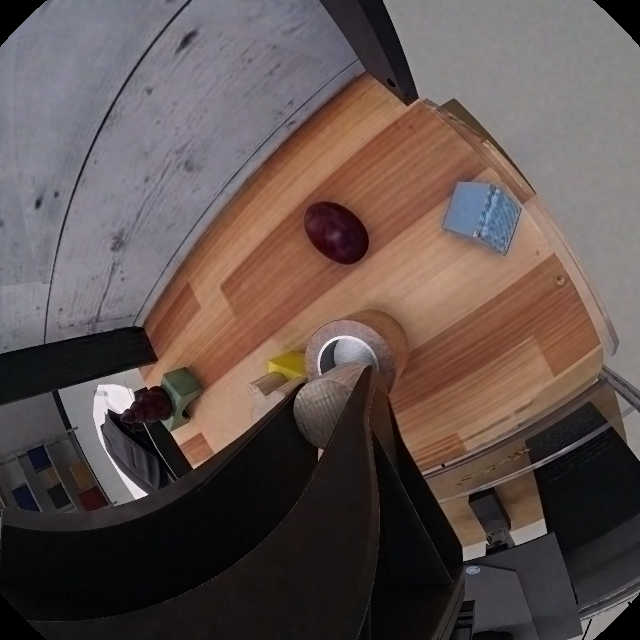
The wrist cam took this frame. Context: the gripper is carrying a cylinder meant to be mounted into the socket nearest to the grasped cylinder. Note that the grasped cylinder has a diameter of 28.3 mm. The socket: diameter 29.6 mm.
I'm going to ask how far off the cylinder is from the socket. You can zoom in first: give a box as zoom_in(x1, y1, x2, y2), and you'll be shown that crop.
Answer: zoom_in(270, 300, 450, 480)
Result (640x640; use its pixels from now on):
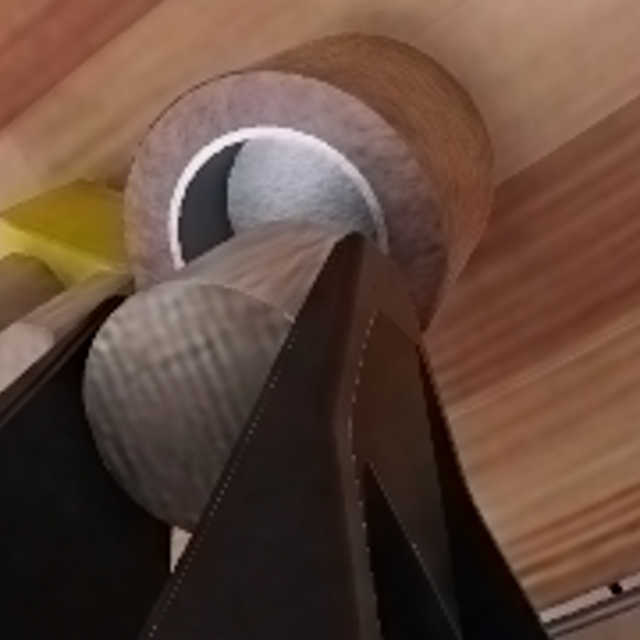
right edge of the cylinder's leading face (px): [411, 344]
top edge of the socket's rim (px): [276, 137]
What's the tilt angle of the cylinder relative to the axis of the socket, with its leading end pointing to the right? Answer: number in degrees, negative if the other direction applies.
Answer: -2
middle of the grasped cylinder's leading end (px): [299, 328]
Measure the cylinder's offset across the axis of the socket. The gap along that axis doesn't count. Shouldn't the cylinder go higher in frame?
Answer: Yes
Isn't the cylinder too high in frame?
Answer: No
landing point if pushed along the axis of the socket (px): [334, 290]
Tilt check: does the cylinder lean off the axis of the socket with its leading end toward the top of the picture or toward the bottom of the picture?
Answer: down
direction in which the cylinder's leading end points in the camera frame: [0.41, -0.07, 0.91]
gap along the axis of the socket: 14 mm
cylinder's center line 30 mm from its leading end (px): [207, 417]
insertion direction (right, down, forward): [0.44, -0.15, 0.89]
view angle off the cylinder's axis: 25°
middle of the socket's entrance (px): [274, 242]
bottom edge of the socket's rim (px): [271, 340]
